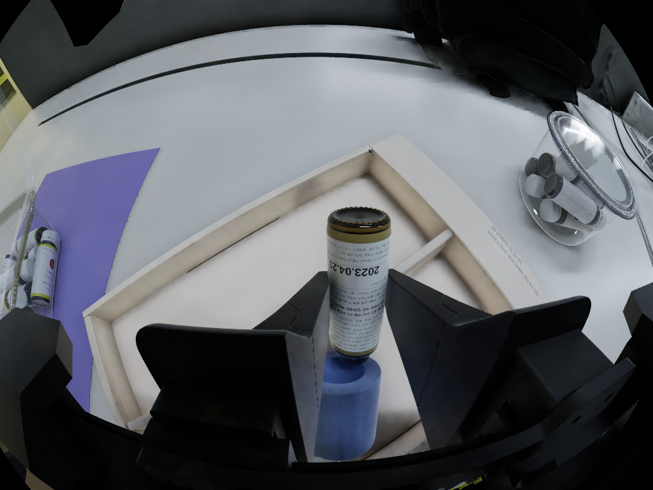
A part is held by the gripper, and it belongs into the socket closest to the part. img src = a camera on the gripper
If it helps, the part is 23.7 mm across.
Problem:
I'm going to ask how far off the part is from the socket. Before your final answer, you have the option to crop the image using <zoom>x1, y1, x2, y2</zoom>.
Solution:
<zoom>210, 190, 490, 470</zoom>
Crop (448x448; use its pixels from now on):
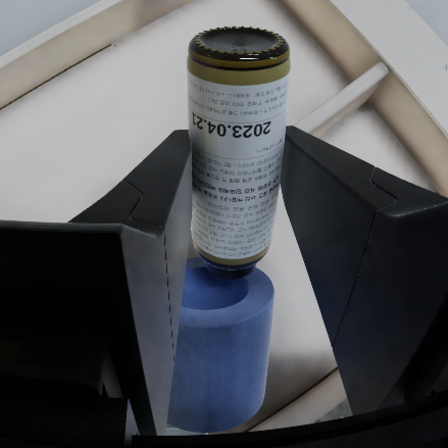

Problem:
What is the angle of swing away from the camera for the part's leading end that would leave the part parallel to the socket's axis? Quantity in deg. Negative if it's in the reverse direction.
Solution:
-20

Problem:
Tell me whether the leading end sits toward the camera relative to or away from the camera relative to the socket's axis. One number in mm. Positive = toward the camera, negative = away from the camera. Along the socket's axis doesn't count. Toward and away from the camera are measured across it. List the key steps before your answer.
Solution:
Leading end at (230, 259), socket at (206, 286)
Gap along the axis ≈ 3.3 mm
Pushed straight in, it lands at (230, 269)
Its miss has a component of 17.5 px away from the camera
Scale that way ≈ 1.62 px/mm
Offset = 17.5 / 1.62 = 10.8 mm
So: -10.8

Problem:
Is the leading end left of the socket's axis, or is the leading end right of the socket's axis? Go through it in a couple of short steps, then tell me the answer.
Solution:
Leading end at (230, 259), socket at (206, 286)
Gap along the axis ≈ 3.3 mm
Pushed straight in, it lands at (230, 269)
Its miss has a component of 23.8 px right
Scale that way ≈ 3.36 px/mm
Offset = 23.8 / 3.36 = 7.1 mm
So: right
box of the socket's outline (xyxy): [163, 267, 249, 309]
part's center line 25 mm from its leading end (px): (233, 198)
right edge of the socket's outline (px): (249, 286)
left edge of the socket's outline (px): (163, 285)
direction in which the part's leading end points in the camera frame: [0.03, 0.91, 0.41]
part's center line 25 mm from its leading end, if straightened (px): (232, 183)
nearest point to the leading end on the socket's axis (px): (206, 276)
